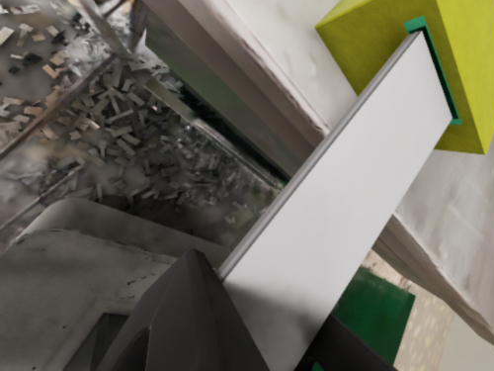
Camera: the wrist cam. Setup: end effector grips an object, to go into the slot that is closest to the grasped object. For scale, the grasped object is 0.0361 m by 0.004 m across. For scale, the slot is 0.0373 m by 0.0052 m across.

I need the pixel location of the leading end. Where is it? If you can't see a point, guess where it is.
[433, 80]
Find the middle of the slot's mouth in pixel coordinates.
[435, 79]
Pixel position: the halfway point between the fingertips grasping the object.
[240, 290]
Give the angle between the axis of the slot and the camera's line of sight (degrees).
43°
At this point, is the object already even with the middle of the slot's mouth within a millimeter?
Yes
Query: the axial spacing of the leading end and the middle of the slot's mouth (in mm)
1 mm
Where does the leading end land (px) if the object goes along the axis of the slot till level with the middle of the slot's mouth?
[433, 79]
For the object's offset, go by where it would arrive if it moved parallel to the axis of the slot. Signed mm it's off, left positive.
1 mm
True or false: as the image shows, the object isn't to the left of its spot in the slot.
False
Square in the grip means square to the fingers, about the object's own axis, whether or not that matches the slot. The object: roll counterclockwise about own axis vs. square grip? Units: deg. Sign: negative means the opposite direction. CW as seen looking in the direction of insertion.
-2
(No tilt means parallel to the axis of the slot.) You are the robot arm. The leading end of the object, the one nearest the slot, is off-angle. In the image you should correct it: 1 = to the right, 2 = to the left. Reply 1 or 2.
2
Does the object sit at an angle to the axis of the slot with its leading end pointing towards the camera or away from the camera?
Towards
